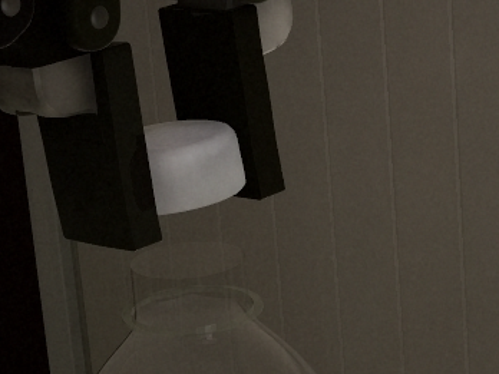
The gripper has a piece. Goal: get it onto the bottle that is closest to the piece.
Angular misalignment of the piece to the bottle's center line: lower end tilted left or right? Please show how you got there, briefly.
Lower end at (173, 194)
10 mm back along its center line: (164, 145)
If it were straight, that would be at (168, 145)
The difference has a component of 3.9 px left
At about 5.26 px/mm, that's 3.9 / 5.26 = 0.7 mm
Its back end leans asin(0.7 / 10) = 4° that way, so its lower end points right
Answer: Right
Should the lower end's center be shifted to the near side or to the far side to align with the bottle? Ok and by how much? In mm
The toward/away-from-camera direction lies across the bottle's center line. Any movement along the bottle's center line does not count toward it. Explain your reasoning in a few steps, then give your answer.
Lower end at (173, 194), bottle at (187, 259)
Gap along the axis ≈ 13.0 mm
Pushed straight on, it lands at (179, 258)
Its miss has a component of 2.1 px to the far side
Scale that way ≈ 1.61 px/mm
Offset = 2.1 / 1.61 = 1.3 mm
Answer: 1.3 mm to the near side
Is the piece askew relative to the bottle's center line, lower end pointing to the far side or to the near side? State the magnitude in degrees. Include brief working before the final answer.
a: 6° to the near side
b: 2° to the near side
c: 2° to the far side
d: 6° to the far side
Lower end at (173, 194)
10 mm back along its center line: (164, 145)
If it were straight, that would be at (168, 145)
The difference has a component of 0.5 px to the far side
At about 1.36 px/mm, that's 0.5 / 1.36 = 0.4 mm
Its back end leans asin(0.4 / 10) = 2° that way, so its lower end points to the near side
Answer: b
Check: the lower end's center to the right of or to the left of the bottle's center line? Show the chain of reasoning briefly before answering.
Lower end at (173, 194), bottle at (187, 259)
Gap along the axis ≈ 13.0 mm
Pushed straight on, it lands at (179, 258)
Its miss has a component of 7.9 px left
Scale that way ≈ 5.16 px/mm
Offset = 7.9 / 5.16 = 1.5 mm
Answer: Left
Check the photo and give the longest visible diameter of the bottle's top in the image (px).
116
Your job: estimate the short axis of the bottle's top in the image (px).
36
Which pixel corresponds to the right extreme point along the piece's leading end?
(246, 183)
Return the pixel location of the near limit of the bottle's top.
(189, 278)
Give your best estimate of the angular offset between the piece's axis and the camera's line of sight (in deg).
76
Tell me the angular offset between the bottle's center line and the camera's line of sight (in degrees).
72
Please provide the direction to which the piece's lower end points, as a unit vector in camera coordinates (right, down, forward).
[0.13, 0.94, 0.32]
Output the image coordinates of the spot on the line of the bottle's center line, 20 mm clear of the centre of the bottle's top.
(178, 161)
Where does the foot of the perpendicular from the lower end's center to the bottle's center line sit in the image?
(181, 196)
